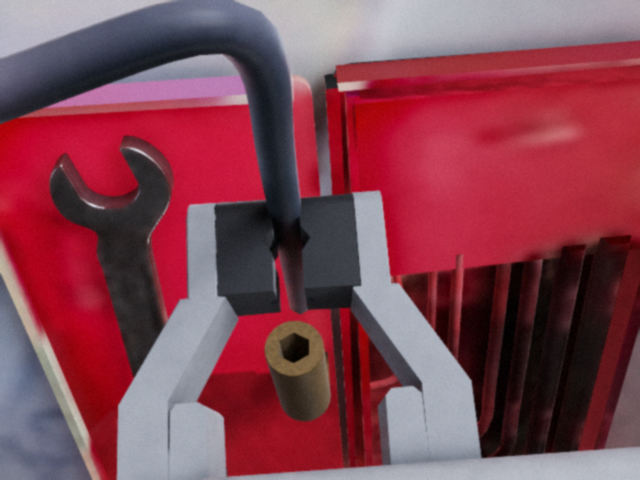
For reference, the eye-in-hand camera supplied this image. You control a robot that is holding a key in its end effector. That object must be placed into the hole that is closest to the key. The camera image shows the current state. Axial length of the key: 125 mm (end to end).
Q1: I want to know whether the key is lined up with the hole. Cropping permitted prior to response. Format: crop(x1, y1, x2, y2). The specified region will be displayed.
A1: crop(200, 220, 380, 400)
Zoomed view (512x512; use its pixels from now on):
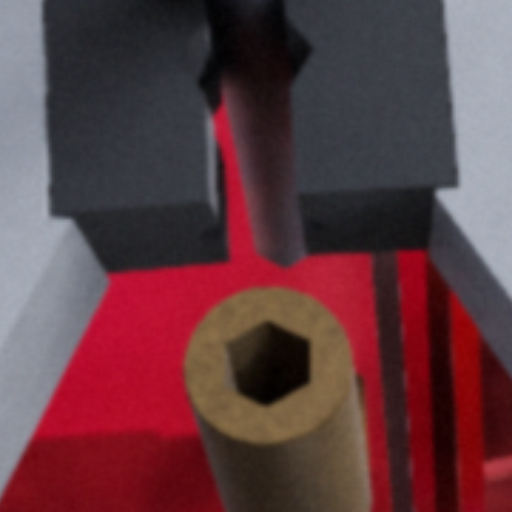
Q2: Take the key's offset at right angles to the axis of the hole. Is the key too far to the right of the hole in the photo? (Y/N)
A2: Y
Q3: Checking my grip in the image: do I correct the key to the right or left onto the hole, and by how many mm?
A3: Left, 4 mm
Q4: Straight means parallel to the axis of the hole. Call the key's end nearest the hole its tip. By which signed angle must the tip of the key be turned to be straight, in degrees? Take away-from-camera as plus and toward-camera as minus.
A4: -11°
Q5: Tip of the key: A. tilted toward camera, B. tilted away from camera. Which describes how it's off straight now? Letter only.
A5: B
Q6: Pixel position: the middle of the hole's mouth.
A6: (267, 363)
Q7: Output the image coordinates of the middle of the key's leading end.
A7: (285, 236)
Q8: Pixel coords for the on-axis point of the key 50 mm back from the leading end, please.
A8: (252, 51)
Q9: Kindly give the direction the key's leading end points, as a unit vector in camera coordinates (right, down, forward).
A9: [0.02, 0.33, 0.94]
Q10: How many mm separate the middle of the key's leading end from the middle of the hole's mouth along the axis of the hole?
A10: 28 mm
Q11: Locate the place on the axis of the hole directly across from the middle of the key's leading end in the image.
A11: (240, 246)
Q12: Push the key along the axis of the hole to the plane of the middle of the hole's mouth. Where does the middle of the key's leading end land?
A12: (306, 353)
